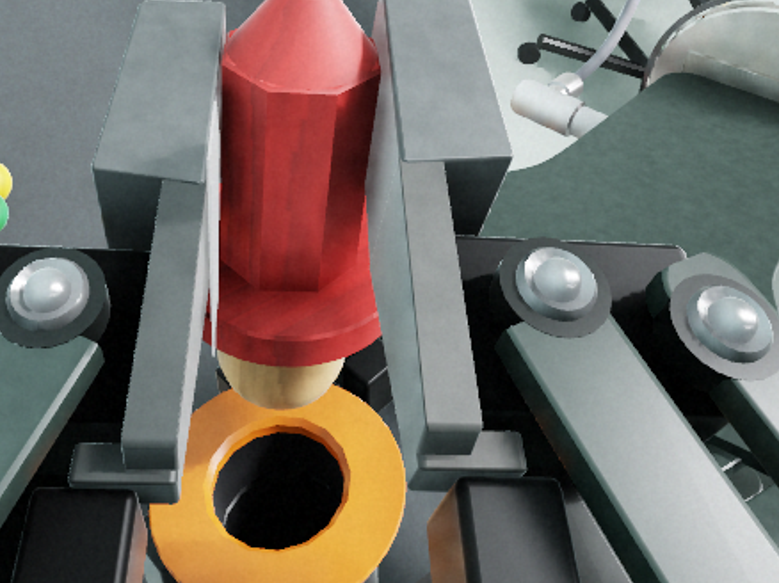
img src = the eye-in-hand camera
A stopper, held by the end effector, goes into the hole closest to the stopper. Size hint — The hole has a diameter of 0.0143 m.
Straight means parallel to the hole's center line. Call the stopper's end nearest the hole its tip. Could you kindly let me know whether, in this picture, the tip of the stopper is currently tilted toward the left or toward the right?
The tip is tilted toward the left.
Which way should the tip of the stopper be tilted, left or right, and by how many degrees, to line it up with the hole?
Right, 7 degrees
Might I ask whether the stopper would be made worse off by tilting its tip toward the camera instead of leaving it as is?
No
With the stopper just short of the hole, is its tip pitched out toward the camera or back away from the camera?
Back away from the camera
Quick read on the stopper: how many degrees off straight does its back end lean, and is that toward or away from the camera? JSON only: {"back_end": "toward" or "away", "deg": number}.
{"back_end": "toward", "deg": 3}
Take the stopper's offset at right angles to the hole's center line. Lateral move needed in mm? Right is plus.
-2.0 mm
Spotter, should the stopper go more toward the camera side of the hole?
Yes
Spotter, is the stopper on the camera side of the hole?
No
